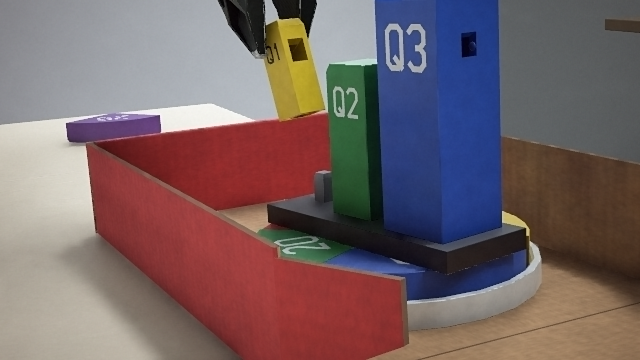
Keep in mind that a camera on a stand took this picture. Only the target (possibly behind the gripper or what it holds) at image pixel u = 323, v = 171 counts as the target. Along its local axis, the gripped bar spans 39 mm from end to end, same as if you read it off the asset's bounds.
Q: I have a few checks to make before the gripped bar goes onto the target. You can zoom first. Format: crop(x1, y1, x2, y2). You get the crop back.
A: crop(200, 20, 390, 210)
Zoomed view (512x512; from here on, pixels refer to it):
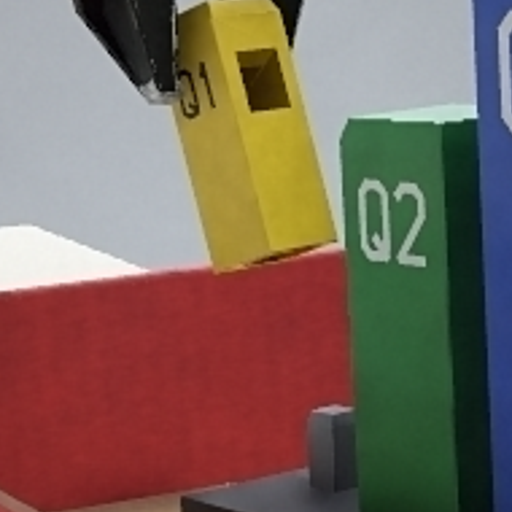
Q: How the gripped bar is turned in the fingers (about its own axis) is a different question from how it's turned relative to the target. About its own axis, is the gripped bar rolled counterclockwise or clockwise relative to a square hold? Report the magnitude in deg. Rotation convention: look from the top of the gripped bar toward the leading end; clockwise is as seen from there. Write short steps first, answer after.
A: Across its leading end, its midline runs from (241, 264) to (310, 251)
Square in the fingers, that would run from (235, 266) to (316, 249)
So it's rolled about 14° counterclockwise
Answer: 14 degrees counterclockwise
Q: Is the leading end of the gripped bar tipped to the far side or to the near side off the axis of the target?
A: Near side
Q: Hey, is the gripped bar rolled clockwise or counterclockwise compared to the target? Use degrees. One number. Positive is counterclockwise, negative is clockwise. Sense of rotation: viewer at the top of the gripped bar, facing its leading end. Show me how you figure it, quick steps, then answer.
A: Across its leading end, its midline runs from (241, 264) to (310, 251)
Matched to the target, that would run from (239, 264) to (313, 250)
So it's rolled about 5° counterclockwise
Answer: +5
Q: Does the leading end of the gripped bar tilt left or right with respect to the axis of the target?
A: Right
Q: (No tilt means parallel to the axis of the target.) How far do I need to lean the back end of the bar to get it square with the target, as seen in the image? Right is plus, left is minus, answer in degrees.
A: 11°
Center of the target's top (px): (333, 409)
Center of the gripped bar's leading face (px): (276, 257)
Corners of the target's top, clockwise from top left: (307, 410), (336, 403), (360, 408), (330, 414)
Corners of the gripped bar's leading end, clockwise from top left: (213, 274), (271, 253), (340, 241), (281, 261)
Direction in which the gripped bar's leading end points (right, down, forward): [0.25, 0.97, -0.01]
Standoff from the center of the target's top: 23.8 mm
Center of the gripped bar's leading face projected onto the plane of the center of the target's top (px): (285, 412)
